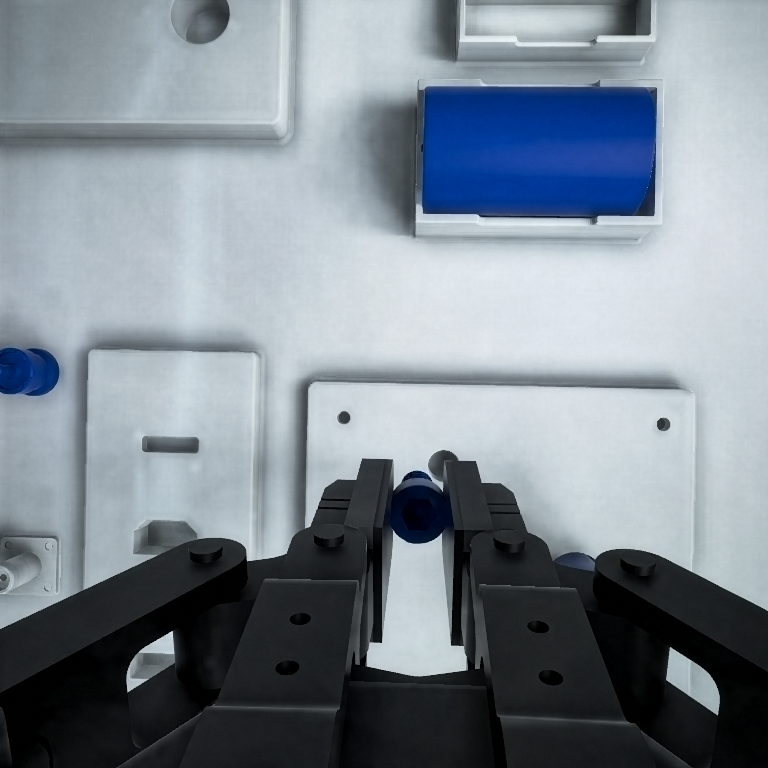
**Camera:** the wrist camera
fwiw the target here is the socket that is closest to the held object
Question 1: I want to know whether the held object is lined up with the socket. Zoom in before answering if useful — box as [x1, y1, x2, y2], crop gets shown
[350, 390, 490, 530]
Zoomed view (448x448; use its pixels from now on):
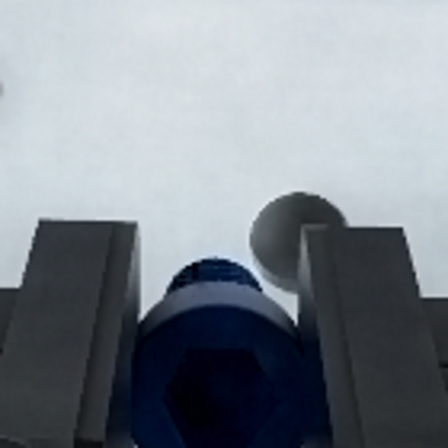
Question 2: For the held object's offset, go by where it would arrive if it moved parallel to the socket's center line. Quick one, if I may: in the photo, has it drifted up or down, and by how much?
Down, 2.2 mm
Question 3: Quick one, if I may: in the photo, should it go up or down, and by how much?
Up, 2.2 mm
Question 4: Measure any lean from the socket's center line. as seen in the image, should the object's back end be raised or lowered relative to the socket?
it should be raised.
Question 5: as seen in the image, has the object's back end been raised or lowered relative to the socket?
it's been lowered.
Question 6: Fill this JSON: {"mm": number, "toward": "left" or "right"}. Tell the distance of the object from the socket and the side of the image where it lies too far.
{"mm": 7.7, "toward": "left"}
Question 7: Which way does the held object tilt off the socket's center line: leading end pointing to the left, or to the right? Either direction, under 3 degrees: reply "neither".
neither
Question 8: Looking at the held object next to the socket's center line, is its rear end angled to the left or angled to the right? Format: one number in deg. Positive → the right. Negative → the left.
1
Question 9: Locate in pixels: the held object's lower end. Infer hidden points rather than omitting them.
[214, 308]
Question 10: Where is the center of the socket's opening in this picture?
[300, 243]
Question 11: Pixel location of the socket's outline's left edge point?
[249, 242]
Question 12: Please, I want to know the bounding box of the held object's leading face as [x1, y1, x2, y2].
[161, 256, 267, 360]
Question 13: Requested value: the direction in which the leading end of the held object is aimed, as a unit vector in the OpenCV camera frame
[0.04, -0.07, 1.00]
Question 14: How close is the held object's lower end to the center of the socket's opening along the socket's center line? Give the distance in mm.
Can't tell exactly when looking along the axis: probably 12 to 33 mm. A side view would help.
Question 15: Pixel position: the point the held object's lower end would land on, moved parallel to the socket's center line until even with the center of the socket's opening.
[213, 267]
